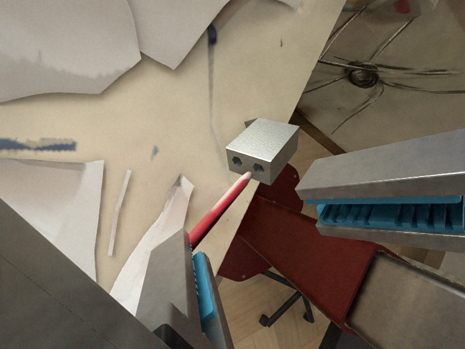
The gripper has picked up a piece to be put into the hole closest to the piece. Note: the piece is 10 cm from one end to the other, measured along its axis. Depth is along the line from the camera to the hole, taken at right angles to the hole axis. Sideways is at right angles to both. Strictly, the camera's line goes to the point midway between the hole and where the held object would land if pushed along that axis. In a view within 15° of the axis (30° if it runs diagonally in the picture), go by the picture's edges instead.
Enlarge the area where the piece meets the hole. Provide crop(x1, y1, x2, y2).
crop(210, 130, 310, 230)
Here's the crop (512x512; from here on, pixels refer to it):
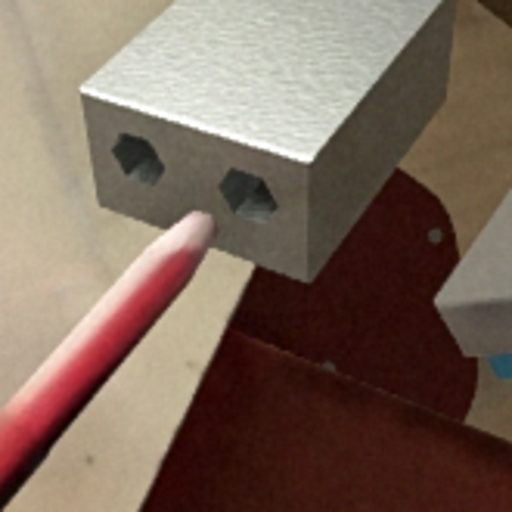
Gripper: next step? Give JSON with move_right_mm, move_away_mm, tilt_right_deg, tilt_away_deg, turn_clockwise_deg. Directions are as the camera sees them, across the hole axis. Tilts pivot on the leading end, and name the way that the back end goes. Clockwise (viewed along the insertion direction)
{"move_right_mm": 2.3, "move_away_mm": -6.6, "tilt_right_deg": 0, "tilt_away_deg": 0, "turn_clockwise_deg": 0}
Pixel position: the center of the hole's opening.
(247, 196)
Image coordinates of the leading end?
(212, 215)
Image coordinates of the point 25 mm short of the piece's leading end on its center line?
(127, 314)
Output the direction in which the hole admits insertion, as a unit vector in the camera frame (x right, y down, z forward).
[0.56, -0.60, 0.57]
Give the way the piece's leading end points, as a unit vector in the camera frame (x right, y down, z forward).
[0.56, -0.59, 0.58]
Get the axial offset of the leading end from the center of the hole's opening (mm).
2 mm
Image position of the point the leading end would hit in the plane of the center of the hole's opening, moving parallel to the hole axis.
(219, 207)
